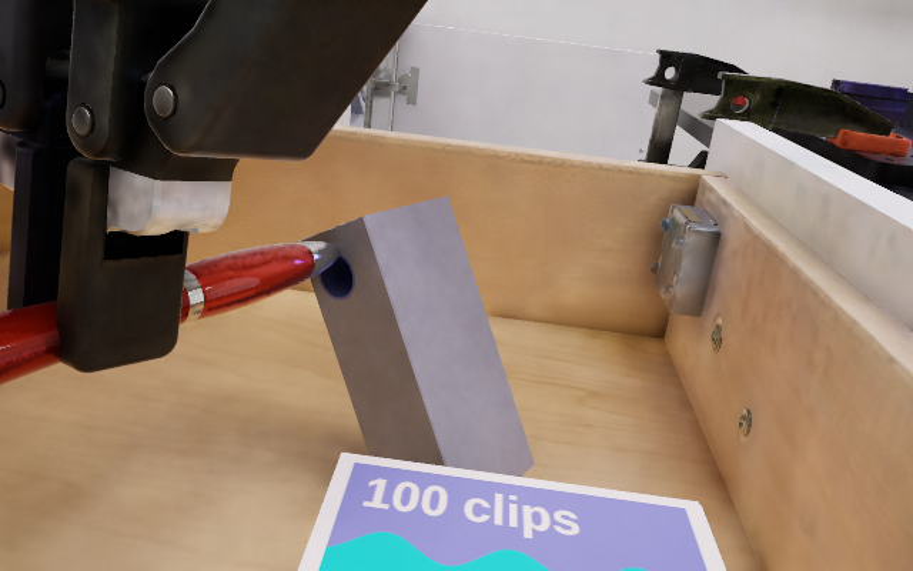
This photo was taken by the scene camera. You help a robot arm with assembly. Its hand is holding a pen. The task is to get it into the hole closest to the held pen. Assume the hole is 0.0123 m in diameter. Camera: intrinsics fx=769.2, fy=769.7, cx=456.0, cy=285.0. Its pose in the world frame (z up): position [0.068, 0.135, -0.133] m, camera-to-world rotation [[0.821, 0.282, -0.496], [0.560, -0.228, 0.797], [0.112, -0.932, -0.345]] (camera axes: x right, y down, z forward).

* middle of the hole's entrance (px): (336, 276)
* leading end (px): (336, 251)
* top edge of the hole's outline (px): (329, 254)
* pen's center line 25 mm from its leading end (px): (274, 269)
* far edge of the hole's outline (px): (321, 280)
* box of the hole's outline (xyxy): [320, 254, 352, 297]
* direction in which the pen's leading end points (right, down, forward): [0.48, -0.22, 0.85]
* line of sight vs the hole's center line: 45°

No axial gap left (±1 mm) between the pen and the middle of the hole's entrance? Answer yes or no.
yes
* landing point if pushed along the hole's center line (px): (337, 250)

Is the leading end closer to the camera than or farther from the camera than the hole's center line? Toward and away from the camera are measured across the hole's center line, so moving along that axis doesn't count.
closer

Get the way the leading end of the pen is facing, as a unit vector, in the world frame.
[-0.09, 0.99, -0.04]

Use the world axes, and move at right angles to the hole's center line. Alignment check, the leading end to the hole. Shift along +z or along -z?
-z

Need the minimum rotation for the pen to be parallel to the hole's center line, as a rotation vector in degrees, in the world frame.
[2, 0, -5]

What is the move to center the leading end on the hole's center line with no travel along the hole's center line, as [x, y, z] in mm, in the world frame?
[0.2, 0.0, -7.3]

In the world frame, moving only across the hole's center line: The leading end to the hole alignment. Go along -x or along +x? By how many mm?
0.2 mm +x
